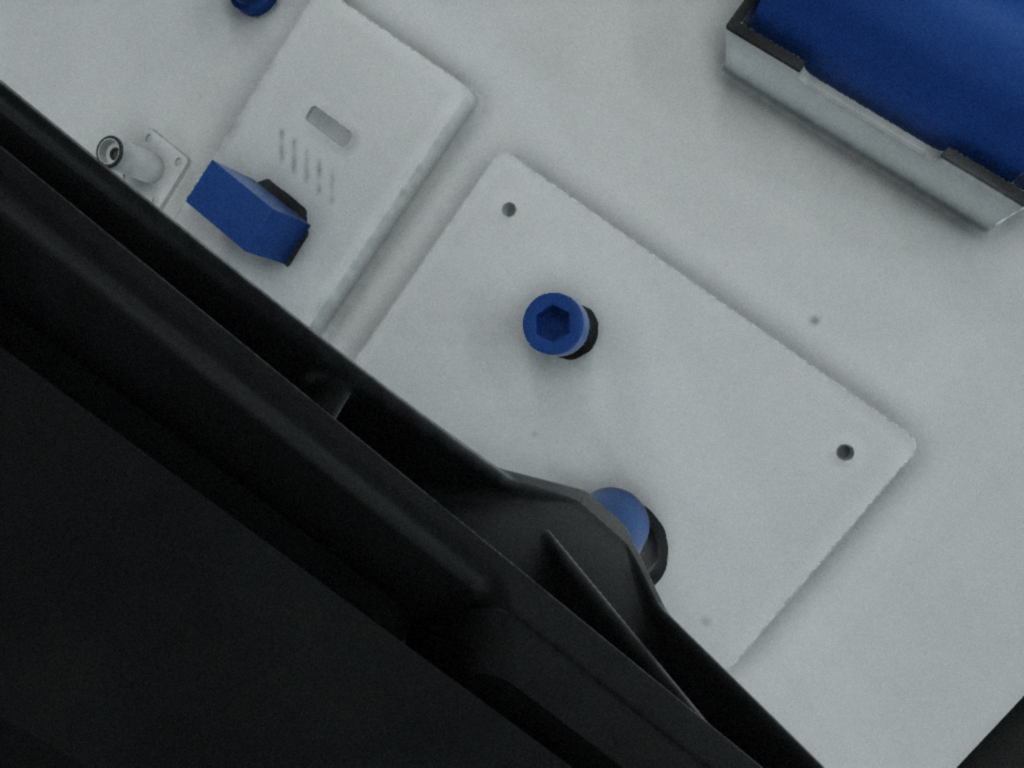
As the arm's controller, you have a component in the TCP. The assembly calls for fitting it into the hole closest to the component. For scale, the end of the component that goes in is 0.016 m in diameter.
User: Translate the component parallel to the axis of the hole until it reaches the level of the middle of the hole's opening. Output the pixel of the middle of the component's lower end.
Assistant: (614, 520)
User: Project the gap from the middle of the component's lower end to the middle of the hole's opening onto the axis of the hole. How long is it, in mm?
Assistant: Can't tell exactly when looking along the axis: roughly 0 to 12 mm. A look from the side would help.
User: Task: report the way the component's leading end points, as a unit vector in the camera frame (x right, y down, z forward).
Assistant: [0.33, -0.11, 0.94]
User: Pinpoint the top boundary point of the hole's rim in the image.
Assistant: (618, 508)
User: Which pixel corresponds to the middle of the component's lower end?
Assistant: (613, 522)
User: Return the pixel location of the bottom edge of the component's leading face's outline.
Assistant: (614, 557)
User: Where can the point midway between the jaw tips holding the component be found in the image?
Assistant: (561, 539)
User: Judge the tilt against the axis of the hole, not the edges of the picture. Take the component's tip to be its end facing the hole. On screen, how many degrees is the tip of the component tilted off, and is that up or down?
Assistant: 7°, up
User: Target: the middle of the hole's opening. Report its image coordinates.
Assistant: (618, 547)
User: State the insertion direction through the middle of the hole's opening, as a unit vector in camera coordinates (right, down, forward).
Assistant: [0.27, 0.02, 0.96]
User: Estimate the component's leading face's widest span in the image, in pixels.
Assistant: 75 px
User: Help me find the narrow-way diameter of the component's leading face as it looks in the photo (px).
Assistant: 68 px
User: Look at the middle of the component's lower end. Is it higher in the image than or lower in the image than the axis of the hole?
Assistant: Higher
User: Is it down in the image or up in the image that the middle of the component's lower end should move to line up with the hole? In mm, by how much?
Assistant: Down, 6 mm
